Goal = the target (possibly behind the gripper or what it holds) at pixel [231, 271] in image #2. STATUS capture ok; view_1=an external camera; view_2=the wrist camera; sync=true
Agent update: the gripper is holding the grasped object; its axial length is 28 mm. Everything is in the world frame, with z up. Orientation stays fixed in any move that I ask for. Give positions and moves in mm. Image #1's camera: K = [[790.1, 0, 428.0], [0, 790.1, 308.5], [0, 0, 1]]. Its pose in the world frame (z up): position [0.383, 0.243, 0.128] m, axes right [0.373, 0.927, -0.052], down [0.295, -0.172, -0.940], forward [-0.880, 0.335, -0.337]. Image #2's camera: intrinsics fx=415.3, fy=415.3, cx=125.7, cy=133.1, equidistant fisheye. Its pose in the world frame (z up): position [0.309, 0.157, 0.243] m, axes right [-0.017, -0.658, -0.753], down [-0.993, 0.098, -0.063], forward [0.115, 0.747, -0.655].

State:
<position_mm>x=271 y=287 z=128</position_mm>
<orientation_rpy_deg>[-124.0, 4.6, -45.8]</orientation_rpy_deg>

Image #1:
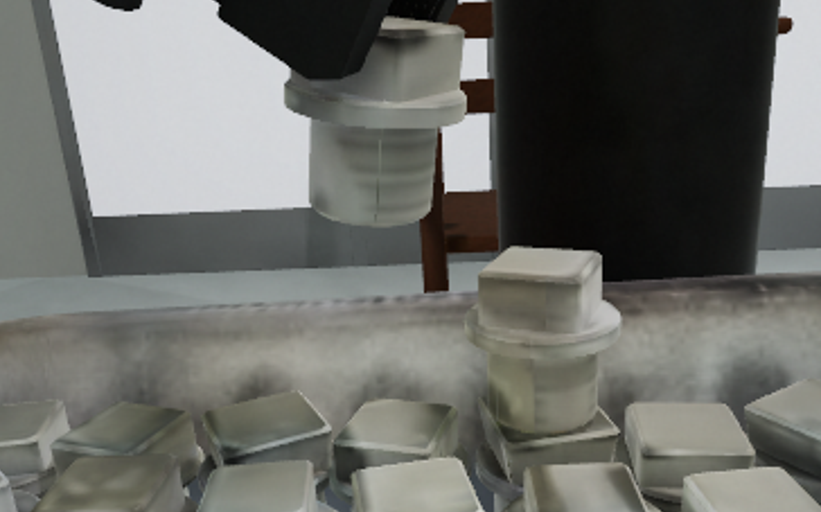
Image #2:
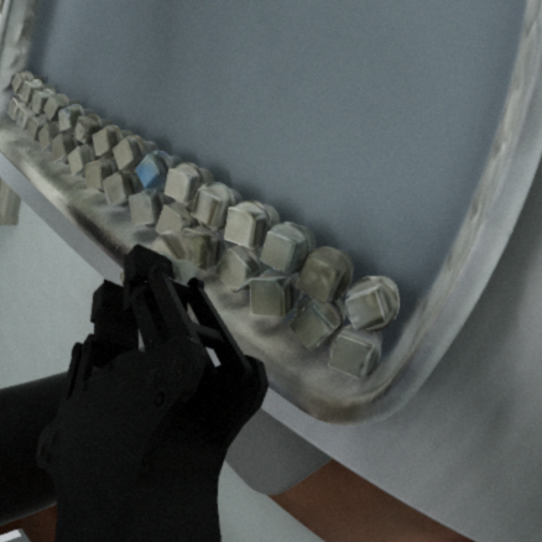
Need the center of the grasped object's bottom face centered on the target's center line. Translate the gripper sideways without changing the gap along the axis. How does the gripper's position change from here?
x=-4 y=3 z=0
